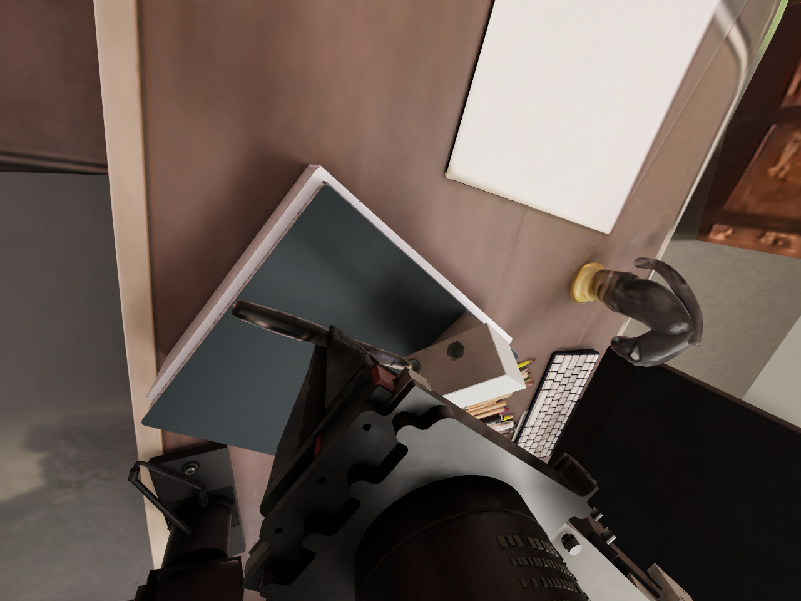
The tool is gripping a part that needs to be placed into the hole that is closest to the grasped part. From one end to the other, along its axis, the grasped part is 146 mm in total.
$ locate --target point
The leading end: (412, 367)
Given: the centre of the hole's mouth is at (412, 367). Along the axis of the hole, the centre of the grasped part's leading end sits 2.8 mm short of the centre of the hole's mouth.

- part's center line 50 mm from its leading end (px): (374, 354)
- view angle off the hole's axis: 34°
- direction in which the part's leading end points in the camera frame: [0.55, 0.35, 0.76]
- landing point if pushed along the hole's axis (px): (414, 367)
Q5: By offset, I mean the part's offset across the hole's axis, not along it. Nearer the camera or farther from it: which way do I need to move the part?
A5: Farther from it.
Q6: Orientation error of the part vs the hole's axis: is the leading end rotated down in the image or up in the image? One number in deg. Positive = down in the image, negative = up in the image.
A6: -1
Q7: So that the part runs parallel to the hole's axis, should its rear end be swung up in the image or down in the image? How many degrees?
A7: up, 1°
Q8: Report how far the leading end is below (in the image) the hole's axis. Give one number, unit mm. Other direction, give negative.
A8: -0.6
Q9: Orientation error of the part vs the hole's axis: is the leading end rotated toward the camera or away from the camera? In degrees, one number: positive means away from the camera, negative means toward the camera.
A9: 1
